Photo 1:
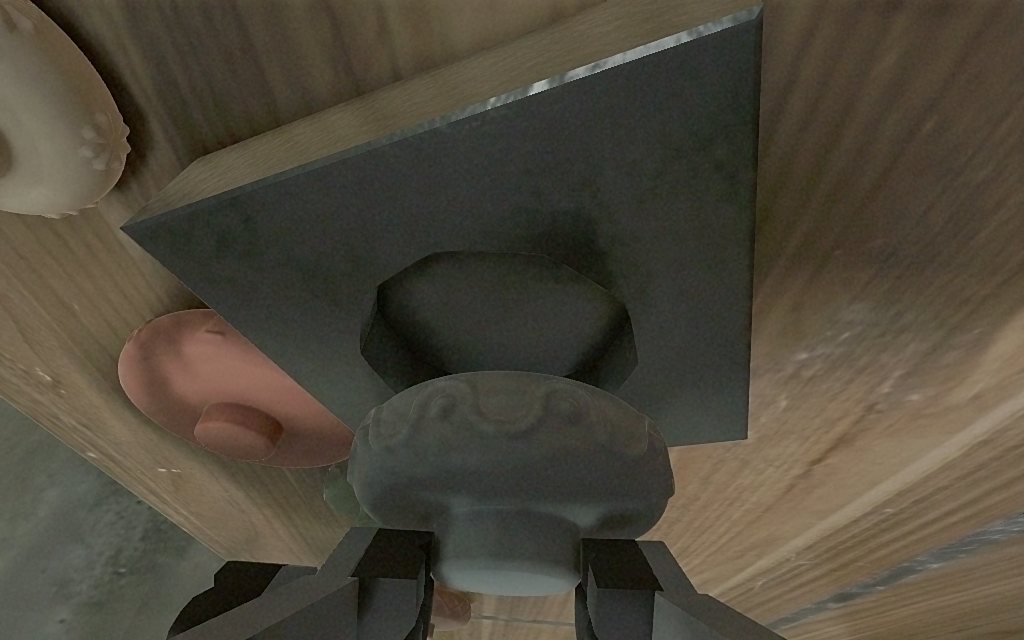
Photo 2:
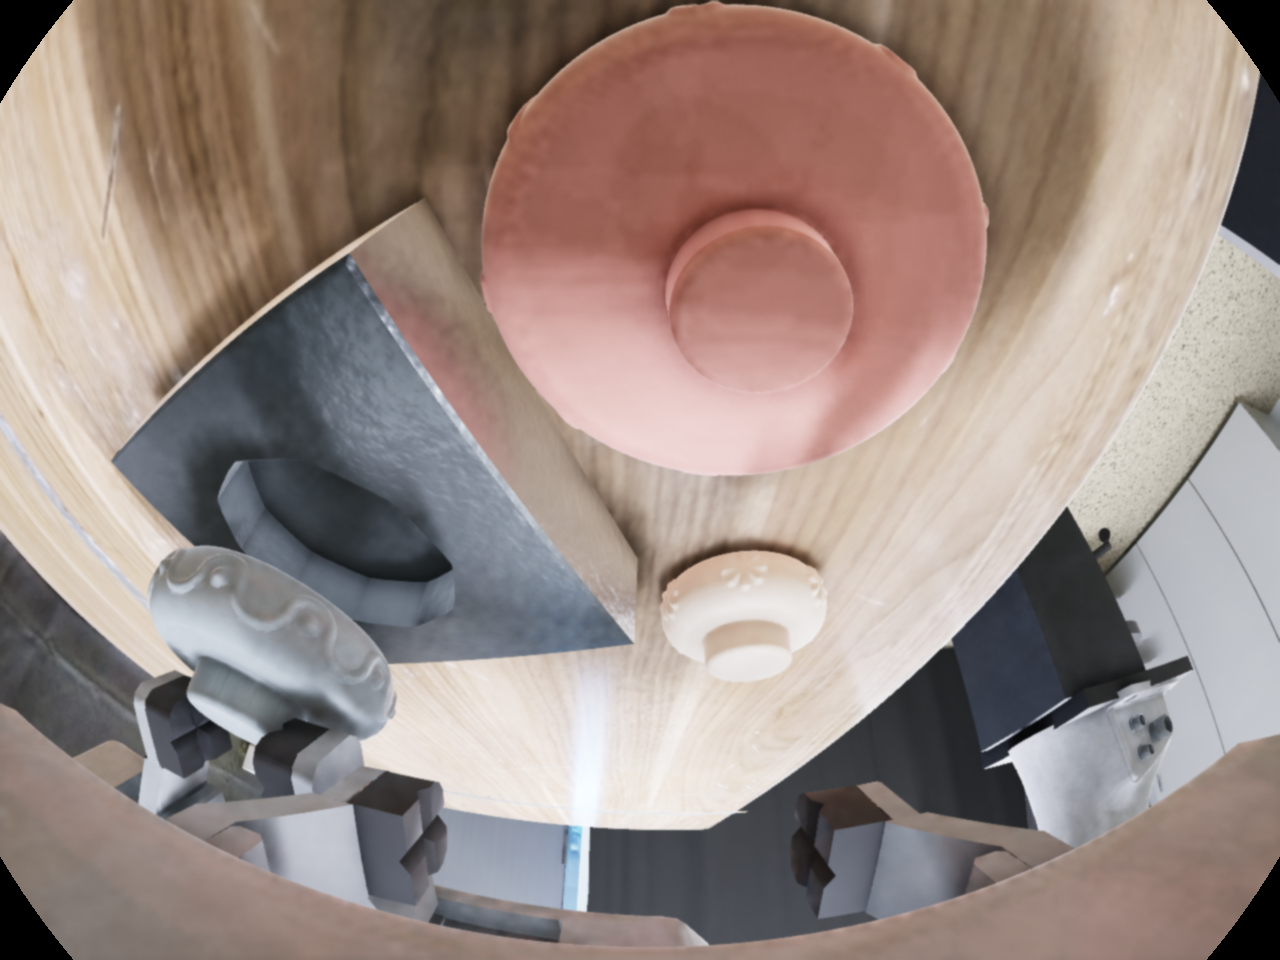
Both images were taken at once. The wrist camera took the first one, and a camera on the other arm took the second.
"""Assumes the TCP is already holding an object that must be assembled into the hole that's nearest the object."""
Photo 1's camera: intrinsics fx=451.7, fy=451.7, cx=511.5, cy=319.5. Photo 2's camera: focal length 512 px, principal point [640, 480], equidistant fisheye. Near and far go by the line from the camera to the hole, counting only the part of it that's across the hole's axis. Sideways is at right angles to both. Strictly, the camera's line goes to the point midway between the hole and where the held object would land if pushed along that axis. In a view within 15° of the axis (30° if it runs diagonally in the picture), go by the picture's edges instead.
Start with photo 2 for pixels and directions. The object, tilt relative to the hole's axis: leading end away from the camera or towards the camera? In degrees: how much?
2° away

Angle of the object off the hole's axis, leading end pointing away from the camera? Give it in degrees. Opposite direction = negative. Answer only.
2

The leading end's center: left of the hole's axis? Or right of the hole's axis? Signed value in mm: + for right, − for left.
-4.3

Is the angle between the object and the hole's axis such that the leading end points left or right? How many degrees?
3° right

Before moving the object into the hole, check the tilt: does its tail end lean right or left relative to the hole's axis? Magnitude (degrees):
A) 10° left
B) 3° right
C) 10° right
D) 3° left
D

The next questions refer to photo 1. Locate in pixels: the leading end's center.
[512, 438]

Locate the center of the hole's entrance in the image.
[496, 358]

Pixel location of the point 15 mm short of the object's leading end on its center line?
[508, 512]

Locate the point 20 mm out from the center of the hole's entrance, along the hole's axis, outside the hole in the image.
[488, 433]

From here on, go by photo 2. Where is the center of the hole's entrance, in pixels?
[330, 557]

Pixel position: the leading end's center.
[282, 624]

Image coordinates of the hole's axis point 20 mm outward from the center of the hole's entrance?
[300, 628]

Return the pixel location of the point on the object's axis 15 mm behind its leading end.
[256, 680]

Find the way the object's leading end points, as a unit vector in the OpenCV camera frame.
[0.04, -0.66, 0.75]

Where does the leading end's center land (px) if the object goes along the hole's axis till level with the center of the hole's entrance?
[313, 553]

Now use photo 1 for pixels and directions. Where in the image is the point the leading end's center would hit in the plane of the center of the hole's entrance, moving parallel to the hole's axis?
[517, 361]

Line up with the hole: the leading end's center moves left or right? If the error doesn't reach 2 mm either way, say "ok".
Left

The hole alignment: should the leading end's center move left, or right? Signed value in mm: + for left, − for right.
5.0
